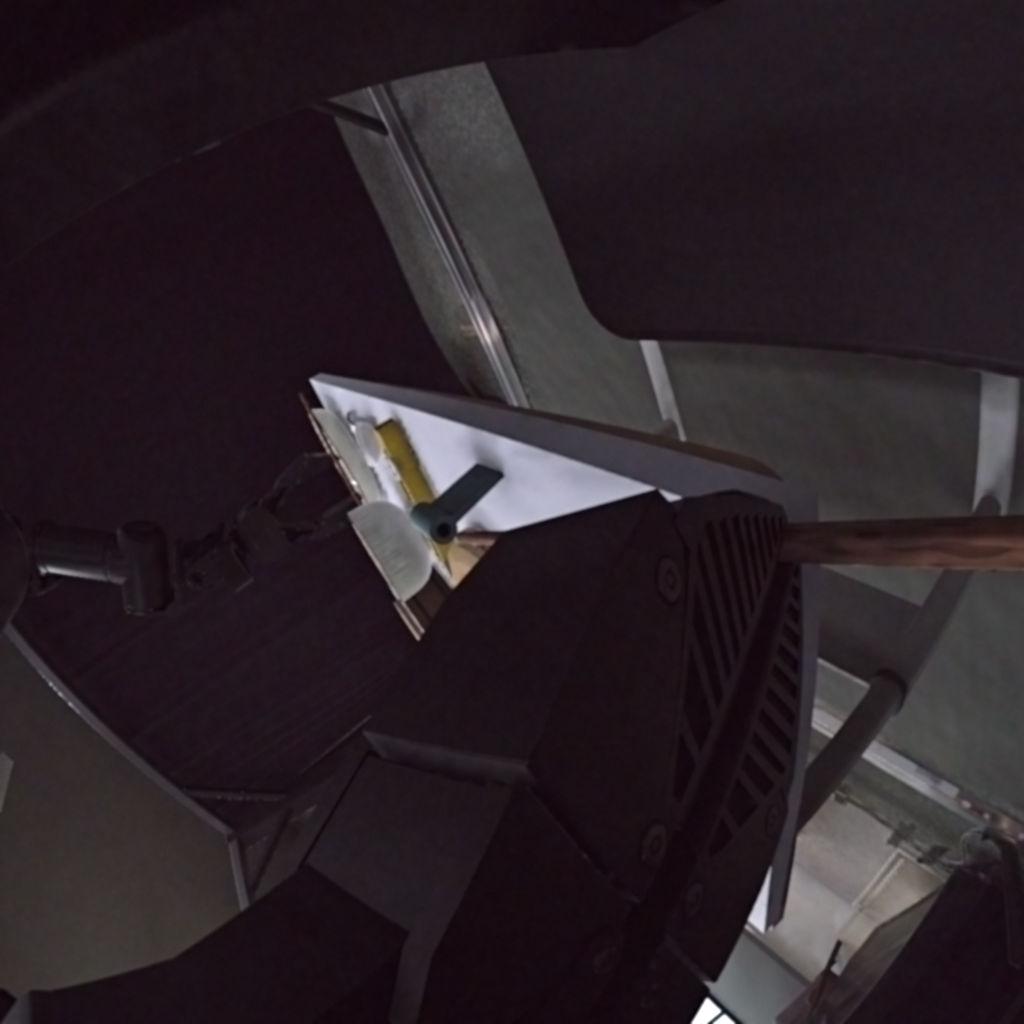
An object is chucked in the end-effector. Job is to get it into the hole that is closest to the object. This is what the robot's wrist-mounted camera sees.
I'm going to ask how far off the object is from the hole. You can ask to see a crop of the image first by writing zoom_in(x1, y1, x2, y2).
zoom_in(380, 470, 490, 580)
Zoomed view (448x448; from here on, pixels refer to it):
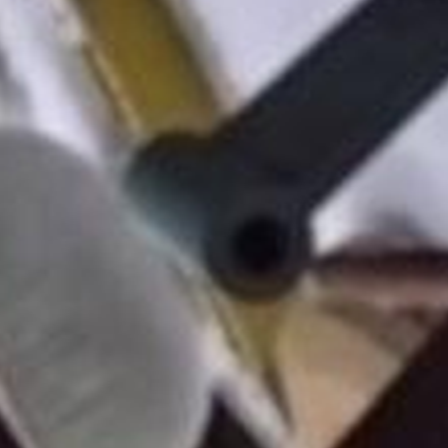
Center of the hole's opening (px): [260, 246]
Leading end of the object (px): [328, 272]
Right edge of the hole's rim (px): [291, 241]
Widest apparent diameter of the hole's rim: 68 px
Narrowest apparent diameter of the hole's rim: 61 px
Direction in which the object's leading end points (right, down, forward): [-0.48, 0.03, 0.88]
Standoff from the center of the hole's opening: 30 mm
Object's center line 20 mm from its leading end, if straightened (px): [407, 327]
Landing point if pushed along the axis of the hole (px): [230, 203]
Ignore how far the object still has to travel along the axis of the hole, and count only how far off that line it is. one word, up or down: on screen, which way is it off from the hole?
up
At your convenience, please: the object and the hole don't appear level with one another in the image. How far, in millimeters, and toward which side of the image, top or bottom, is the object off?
Toward the top, 6 mm
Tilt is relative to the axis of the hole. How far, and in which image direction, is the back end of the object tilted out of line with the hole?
2° to the right
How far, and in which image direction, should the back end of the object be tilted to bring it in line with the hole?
2° to the left
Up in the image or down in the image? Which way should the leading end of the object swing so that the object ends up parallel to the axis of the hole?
Up
